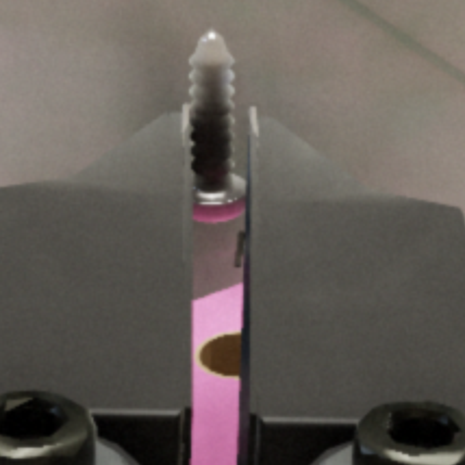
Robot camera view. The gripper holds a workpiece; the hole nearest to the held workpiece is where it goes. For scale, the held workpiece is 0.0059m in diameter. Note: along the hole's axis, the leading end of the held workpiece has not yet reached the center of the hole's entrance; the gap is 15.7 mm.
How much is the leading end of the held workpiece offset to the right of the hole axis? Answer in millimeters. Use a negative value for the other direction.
-2.0

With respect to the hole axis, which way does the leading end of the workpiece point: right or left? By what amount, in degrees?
0.6° left

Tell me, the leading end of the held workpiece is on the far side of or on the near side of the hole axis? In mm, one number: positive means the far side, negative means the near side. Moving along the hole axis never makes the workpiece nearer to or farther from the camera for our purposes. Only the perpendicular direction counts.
-4.1

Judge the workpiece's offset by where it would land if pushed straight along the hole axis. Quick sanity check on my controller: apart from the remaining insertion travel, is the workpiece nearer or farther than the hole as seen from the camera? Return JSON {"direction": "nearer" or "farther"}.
{"direction": "nearer"}
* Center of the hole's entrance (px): (239, 354)
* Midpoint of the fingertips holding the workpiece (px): (212, 121)
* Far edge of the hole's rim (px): (239, 333)
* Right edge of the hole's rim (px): (280, 353)
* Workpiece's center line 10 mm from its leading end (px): (211, 95)
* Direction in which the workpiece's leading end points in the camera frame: [-0.03, 0.93, 0.38]
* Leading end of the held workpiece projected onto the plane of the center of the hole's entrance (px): (215, 381)
